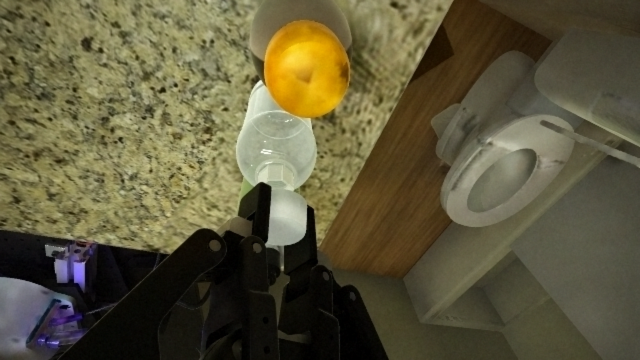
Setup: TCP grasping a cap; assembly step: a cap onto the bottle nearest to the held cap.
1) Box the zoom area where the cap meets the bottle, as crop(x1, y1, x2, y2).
crop(240, 160, 350, 270)
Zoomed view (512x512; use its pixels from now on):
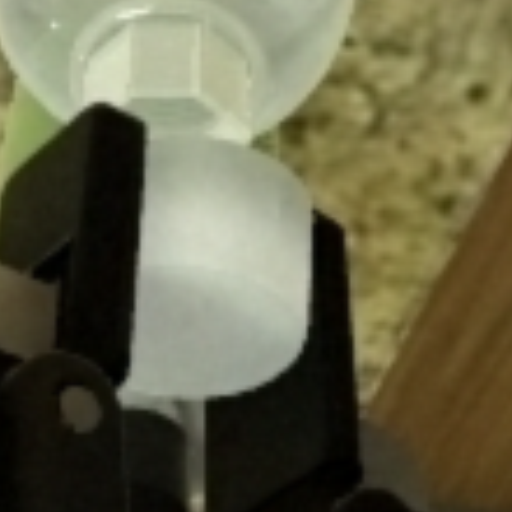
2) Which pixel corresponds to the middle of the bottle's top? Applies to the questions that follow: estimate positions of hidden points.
[165, 156]
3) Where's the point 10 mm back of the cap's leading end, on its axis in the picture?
[189, 276]
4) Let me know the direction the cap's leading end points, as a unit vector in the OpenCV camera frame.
[-0.02, -0.74, 0.68]
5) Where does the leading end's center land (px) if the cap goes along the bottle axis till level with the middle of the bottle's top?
[196, 147]
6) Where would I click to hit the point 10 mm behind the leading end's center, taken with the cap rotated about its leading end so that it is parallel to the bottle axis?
[195, 265]
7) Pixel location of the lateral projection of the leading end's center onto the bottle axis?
[162, 219]
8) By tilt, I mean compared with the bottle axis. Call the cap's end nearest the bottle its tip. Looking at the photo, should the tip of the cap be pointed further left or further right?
It should be pointed further left.
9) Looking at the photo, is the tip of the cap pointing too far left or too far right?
It's pointing too far right.
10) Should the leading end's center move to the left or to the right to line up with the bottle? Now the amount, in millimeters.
4.1 mm left
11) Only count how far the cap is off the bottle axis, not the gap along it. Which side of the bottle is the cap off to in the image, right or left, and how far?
Right, 4.1 mm
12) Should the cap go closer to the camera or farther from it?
Farther
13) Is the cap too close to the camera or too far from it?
Too close
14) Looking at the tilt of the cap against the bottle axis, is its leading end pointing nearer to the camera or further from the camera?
nearer
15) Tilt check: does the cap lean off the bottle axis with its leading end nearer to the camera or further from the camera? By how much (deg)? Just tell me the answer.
12 degrees nearer
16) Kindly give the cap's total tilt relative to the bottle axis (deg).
12
